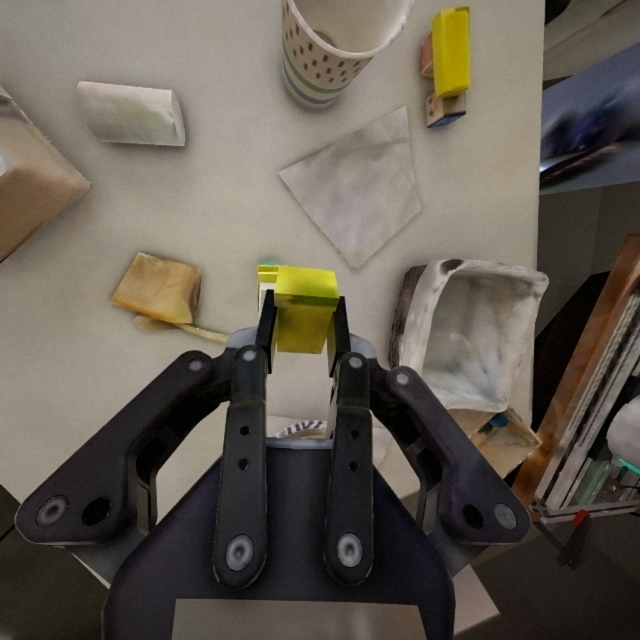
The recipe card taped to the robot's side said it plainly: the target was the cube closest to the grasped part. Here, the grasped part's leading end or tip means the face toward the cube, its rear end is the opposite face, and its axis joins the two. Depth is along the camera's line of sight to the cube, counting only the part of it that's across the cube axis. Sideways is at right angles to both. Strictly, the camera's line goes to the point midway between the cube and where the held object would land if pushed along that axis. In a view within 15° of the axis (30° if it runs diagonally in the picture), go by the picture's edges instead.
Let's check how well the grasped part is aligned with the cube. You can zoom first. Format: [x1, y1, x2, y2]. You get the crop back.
[230, 230, 370, 370]
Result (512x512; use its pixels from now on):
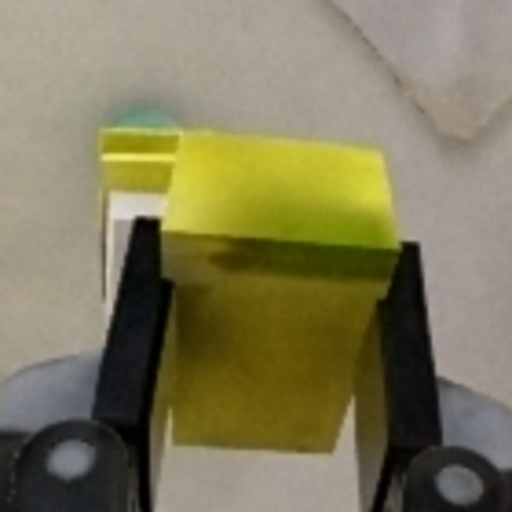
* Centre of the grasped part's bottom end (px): [266, 310]
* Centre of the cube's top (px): [190, 301]
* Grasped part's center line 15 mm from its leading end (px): [264, 366]
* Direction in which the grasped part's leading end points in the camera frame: [-0.04, -0.58, 0.82]
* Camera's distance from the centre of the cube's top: 17.2 cm
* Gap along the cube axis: 17 mm
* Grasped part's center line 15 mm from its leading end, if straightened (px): [283, 338]
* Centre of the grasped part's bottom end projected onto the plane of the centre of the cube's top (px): [250, 284]
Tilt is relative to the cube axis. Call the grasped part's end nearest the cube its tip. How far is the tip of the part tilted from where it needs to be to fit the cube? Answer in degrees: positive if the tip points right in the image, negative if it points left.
+16°
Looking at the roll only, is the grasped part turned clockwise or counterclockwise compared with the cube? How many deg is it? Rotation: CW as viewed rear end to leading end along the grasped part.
1 deg counterclockwise
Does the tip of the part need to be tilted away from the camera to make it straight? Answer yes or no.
yes
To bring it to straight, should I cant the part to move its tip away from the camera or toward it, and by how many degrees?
Tip away from the camera, 13°
